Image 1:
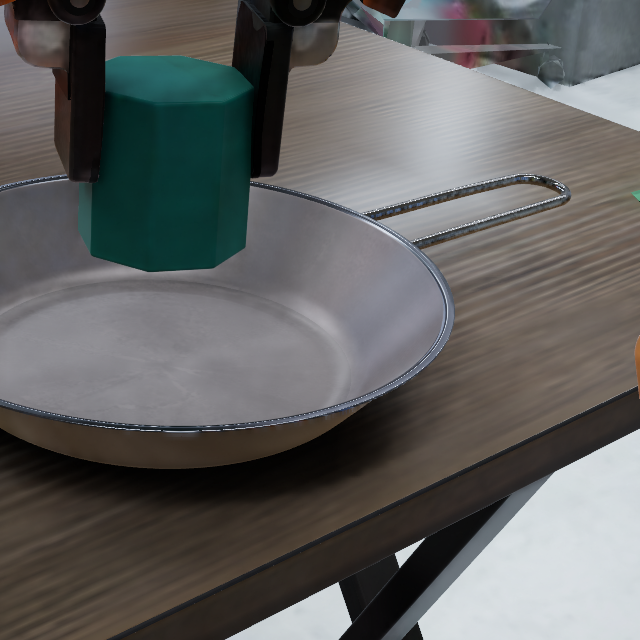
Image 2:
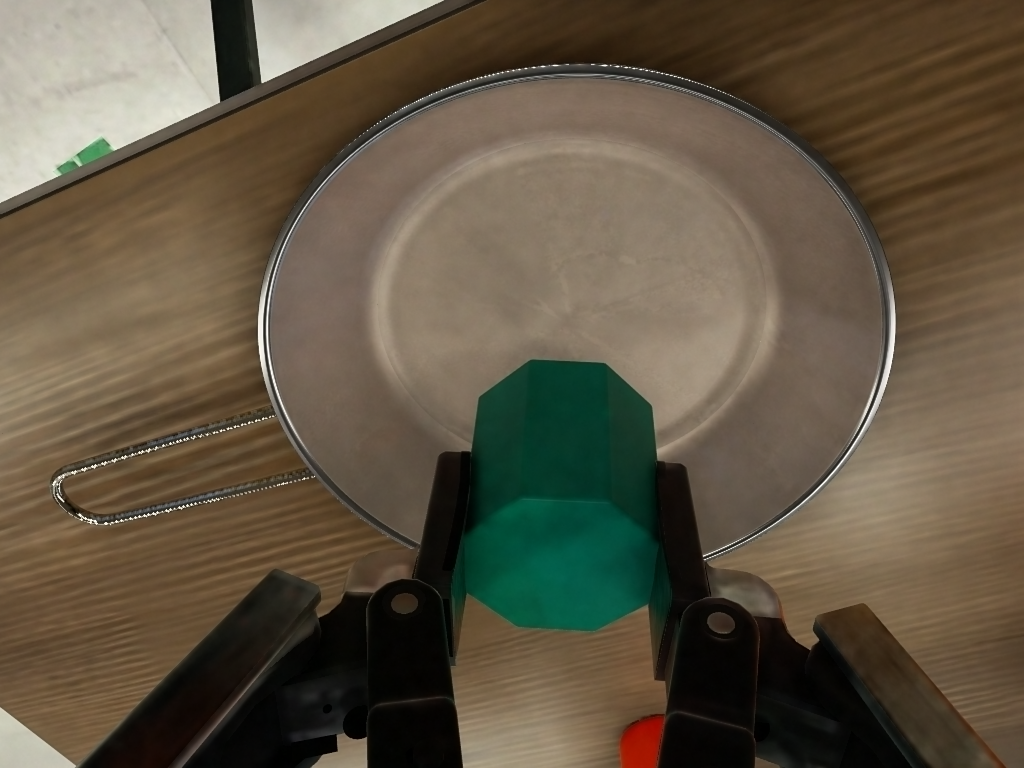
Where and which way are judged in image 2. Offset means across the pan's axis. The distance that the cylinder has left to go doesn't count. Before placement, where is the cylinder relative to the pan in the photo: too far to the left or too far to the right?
It's too far to the left.

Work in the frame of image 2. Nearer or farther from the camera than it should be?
farther

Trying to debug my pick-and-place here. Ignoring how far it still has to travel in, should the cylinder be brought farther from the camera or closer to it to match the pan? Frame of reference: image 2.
Closer

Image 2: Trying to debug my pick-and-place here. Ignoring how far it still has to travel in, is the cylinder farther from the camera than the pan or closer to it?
Farther

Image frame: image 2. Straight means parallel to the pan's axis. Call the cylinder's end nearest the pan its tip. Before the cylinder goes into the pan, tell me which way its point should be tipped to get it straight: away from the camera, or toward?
Away

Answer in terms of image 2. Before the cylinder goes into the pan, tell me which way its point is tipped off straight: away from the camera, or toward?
Toward
